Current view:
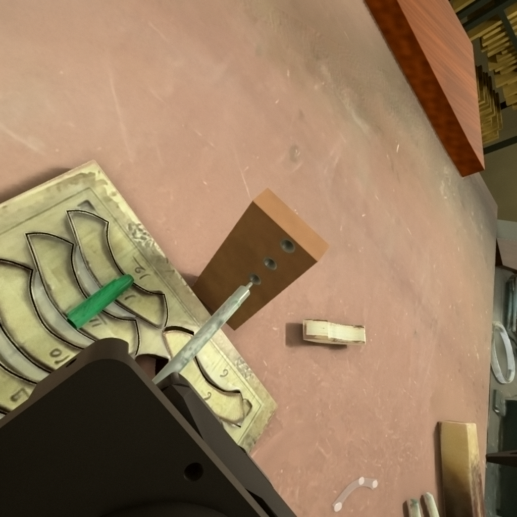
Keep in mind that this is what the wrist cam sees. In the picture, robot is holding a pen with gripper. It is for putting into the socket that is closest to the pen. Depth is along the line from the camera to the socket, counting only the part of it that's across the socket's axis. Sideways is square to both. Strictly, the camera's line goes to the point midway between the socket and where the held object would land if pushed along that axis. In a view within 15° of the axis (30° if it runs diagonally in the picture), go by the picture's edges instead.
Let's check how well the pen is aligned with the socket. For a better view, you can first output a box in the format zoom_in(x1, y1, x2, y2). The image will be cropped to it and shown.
zoom_in(210, 240, 310, 340)
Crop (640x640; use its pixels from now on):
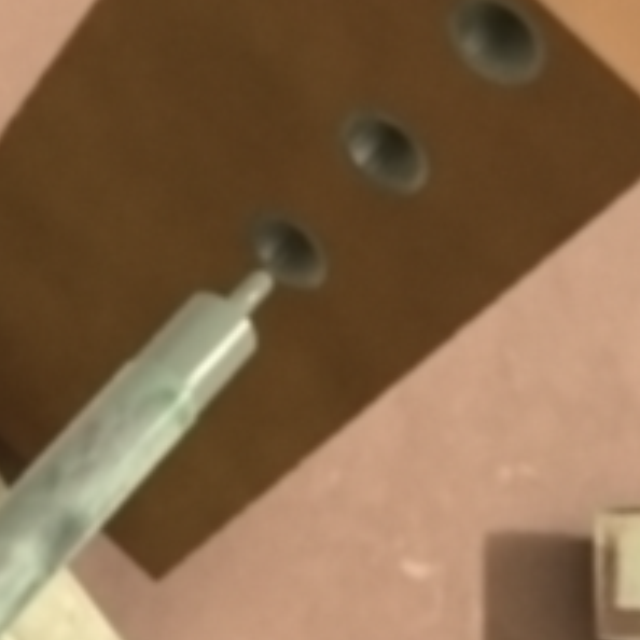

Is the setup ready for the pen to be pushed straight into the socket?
Yes. It's lined up and straight, so push it straight in.

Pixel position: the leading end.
(266, 275)

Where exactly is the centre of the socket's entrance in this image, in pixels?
(383, 152)

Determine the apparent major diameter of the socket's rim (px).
84 px

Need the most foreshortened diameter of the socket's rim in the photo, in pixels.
54 px

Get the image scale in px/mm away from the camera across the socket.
6.6

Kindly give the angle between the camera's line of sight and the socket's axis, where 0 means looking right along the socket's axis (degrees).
50 degrees

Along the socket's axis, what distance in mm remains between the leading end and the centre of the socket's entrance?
20.0 mm

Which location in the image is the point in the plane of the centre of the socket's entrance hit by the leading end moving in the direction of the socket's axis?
(378, 152)

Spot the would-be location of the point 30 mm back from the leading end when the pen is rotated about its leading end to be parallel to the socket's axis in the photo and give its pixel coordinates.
(72, 490)
